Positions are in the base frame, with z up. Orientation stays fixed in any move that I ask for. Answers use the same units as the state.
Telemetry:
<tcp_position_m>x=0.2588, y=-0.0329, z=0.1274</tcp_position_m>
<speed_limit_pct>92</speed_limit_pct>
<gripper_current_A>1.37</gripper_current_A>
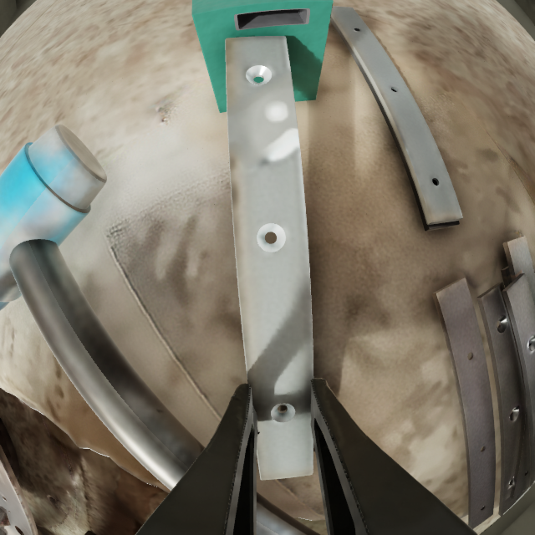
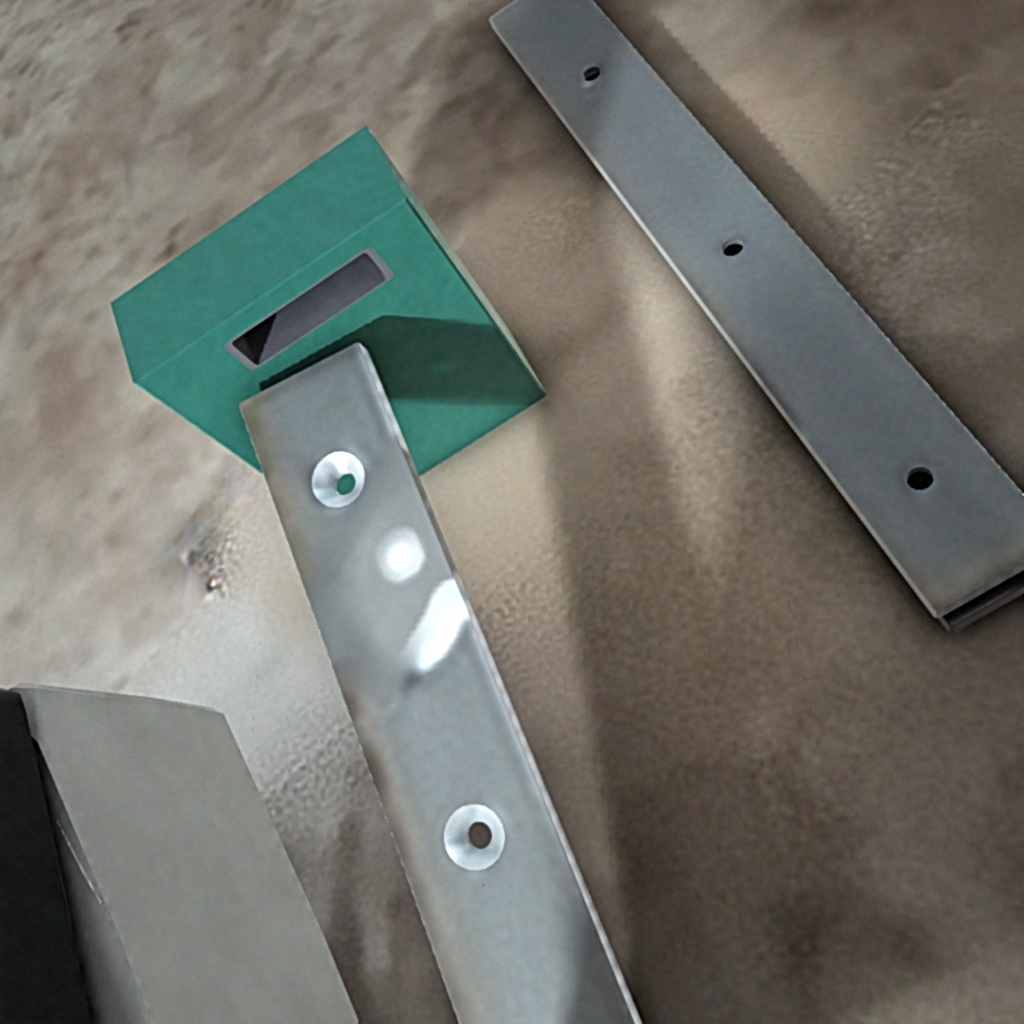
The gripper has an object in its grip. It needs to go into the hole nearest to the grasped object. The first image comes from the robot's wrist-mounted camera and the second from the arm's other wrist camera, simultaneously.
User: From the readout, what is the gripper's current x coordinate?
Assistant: 0.2588
